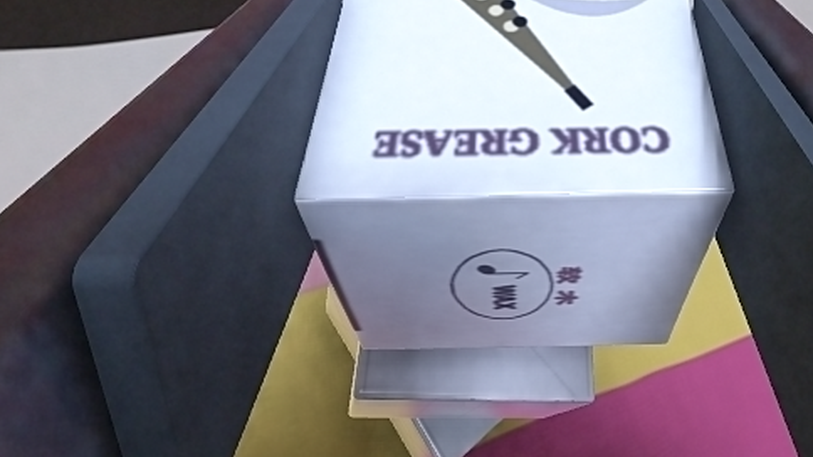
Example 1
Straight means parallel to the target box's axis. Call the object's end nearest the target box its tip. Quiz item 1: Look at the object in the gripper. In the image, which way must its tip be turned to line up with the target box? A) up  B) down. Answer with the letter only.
A

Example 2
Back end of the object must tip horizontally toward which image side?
Right

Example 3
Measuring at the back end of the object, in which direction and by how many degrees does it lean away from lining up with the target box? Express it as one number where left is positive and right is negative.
+13°

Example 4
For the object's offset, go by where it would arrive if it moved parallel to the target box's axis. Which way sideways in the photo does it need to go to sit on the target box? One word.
right

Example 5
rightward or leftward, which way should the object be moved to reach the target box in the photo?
rightward

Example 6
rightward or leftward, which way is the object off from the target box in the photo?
leftward
